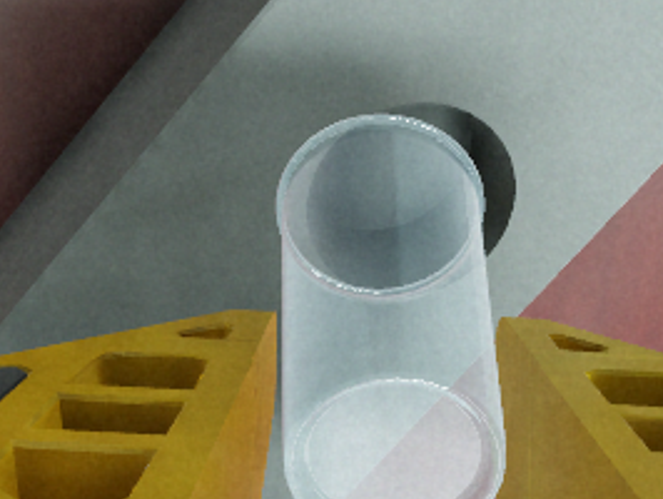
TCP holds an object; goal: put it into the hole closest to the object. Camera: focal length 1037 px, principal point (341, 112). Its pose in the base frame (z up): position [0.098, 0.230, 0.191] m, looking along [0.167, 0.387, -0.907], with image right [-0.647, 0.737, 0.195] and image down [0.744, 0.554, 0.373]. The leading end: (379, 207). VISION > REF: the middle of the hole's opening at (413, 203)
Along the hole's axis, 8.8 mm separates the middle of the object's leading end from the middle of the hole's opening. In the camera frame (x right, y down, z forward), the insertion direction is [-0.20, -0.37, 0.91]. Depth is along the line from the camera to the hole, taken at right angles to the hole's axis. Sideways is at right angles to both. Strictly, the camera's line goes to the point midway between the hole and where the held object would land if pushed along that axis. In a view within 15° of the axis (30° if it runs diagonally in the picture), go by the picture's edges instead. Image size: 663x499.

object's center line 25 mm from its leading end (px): (385, 301)
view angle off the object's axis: 30°
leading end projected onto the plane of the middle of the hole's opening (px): (367, 182)
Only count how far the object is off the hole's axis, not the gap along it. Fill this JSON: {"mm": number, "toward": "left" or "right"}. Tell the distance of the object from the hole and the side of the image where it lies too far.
{"mm": 4.9, "toward": "left"}
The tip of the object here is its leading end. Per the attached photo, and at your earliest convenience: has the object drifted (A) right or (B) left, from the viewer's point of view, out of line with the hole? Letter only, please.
B
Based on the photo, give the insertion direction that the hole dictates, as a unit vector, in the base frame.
[0.00, 0.00, -1.00]
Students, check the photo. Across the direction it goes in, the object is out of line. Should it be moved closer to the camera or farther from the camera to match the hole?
Farther
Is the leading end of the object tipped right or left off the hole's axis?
right
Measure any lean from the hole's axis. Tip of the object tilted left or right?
Right
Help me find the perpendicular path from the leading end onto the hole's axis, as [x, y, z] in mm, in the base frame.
[-1.6, 8.9, 0.0]
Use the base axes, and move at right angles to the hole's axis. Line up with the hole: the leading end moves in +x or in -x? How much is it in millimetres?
1.6 mm -x
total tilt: 12°
